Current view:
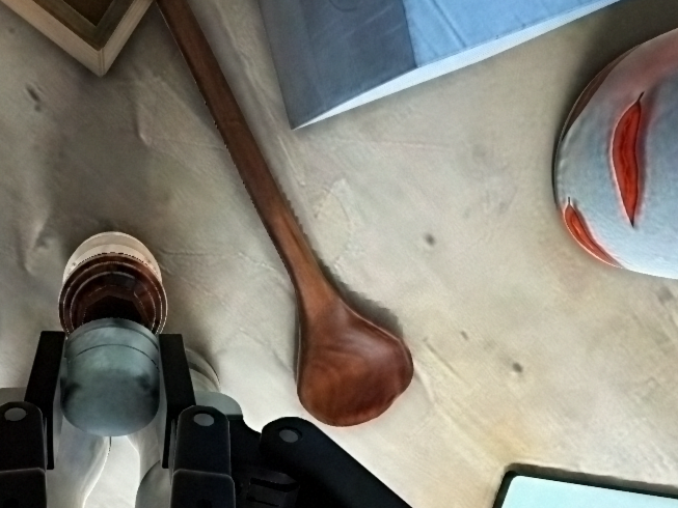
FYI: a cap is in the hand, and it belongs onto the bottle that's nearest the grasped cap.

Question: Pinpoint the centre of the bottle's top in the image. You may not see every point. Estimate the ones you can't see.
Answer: [112, 327]
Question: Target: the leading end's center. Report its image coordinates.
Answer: [111, 355]
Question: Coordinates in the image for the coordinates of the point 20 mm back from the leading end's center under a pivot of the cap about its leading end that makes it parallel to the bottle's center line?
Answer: [111, 374]
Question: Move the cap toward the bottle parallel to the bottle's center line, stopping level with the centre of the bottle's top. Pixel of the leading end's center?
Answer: [112, 340]
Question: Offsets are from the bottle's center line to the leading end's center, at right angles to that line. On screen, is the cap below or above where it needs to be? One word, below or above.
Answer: below
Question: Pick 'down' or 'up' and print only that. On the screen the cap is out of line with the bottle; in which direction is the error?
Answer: down
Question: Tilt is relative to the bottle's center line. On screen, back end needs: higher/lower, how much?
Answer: Higher, 28.3°
